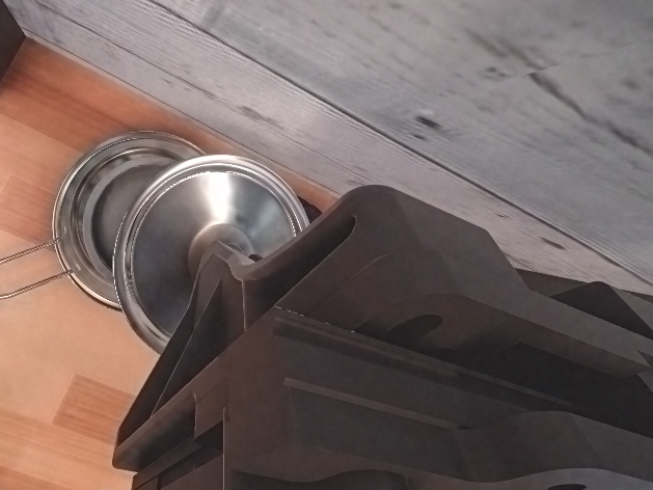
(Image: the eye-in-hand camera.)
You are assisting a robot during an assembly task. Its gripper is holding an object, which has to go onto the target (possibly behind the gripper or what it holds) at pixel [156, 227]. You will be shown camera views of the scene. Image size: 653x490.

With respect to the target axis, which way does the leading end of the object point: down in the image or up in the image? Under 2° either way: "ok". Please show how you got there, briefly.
Leading end at x=218, y=257
10 mm back along its center line: x=226, y=261
If it were straight, that would be at x=224, y=262
The difference has a component of 0.1 px up in the image
At about 2.31 px/mm, that's 0.1 / 2.31 = 0.0 mm
Its rear end leans asin(0.0 / 10) = 0° that way
Answer: ok
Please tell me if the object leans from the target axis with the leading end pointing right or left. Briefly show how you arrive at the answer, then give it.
Leading end at x=218, y=257
10 mm back along its center line: x=226, y=261
If it were straight, that would be at x=224, y=262
The difference has a component of 1.5 px right
At about 2.22 px/mm, that's 1.5 / 2.22 = 0.7 mm
Its rear end leans asin(0.7 / 10) = 4° that way, so its leading end points left
Answer: left
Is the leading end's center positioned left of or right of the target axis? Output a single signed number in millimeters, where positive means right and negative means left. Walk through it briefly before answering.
Leading end at x=218, y=257, target at x=156, y=227
Gap along the axis ≈ 8.6 mm
Pushed straight on, it lands at x=214, y=254
Its miss has a component of 57.8 px right
Scale that way ≈ 2.07 px/mm
Offset = 57.8 / 2.07 = 27.9 mm
Answer: 27.9
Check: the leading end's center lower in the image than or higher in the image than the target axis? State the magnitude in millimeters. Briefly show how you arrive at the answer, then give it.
Leading end at x=218, y=257, target at x=156, y=227
Gap along the axis ≈ 8.6 mm
Pushed straight on, it lands at x=214, y=254
Its miss has a component of 29.2 px down in the image
Scale that way ≈ 2.1 px/mm
Offset = 29.2 / 2.1 = 13.9 mm
Answer: 13.9 mm lower
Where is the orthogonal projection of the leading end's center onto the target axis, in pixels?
x=158, y=229
